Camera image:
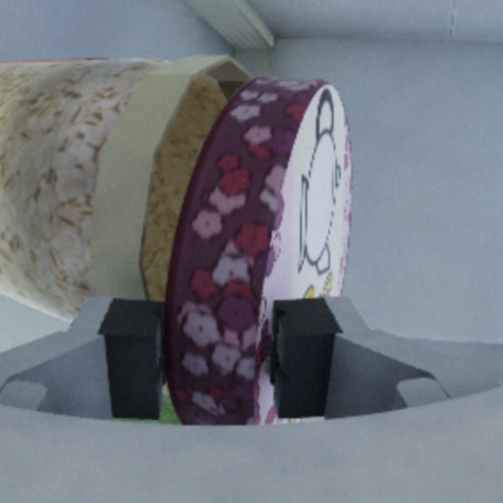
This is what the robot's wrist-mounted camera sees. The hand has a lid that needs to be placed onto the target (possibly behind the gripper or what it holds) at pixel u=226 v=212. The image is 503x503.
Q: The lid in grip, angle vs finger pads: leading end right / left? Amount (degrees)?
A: 64 deg left
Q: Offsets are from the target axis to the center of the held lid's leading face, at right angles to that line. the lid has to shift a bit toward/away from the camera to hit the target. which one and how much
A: away, 6.0 mm
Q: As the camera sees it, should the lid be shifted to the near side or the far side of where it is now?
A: the far side
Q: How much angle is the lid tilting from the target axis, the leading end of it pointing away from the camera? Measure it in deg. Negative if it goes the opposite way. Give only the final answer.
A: +1
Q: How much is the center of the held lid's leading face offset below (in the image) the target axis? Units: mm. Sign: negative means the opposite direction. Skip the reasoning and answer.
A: +13.0
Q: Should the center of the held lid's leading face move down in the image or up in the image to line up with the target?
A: Up
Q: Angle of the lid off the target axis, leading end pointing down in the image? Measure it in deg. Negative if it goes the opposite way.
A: 0
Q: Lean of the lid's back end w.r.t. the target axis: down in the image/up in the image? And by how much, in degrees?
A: 0 deg
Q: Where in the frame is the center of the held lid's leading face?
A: (256,261)
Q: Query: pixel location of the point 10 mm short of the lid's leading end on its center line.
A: (291,266)
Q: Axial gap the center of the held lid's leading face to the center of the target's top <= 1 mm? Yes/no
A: No
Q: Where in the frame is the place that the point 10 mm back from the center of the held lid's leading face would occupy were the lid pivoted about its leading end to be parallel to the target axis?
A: (291,266)
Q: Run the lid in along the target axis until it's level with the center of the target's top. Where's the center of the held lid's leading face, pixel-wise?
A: (211,253)
